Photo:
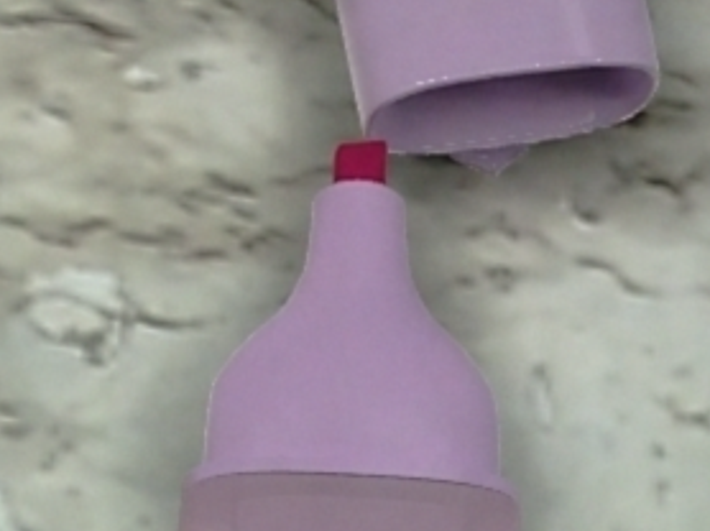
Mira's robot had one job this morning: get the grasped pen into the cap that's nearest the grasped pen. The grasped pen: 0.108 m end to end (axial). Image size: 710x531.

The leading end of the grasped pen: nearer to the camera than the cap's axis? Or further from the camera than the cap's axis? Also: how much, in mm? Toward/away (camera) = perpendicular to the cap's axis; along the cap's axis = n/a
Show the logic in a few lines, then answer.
Leading end at (360, 138), cap at (512, 110)
Gap along the axis ≈ 0.5 mm
Pushed straight in, it lands at (359, 133)
Its miss has a component of 7.5 px nearer to the camera
Scale that way ≈ 4.88 px/mm
Offset = 7.5 / 4.88 = 1.5 mm
So: nearer, 1.5 mm
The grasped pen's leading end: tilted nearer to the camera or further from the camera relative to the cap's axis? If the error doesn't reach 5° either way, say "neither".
further
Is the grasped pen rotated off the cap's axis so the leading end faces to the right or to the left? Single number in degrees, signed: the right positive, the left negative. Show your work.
Leading end at (360, 138)
30 mm back along its center line: (351, 493)
If it were straight, that would be at (429, 506)
The difference has a component of 70.0 px to the left
At about 13.38 px/mm, that's 70.0 / 13.38 = 5.2 mm
Its tail end leans asin(5.2 / 30) = 10° that way, so its leading end points to the right
So: +10
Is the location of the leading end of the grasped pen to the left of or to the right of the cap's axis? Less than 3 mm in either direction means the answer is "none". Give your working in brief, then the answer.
Leading end at (360, 138), cap at (512, 110)
Gap along the axis ≈ 0.5 mm
Pushed straight in, it lands at (359, 133)
Its miss has a component of 154.4 px to the left
Scale that way ≈ 12.69 px/mm
Offset = 154.4 / 12.69 = 12.2 mm
So: left
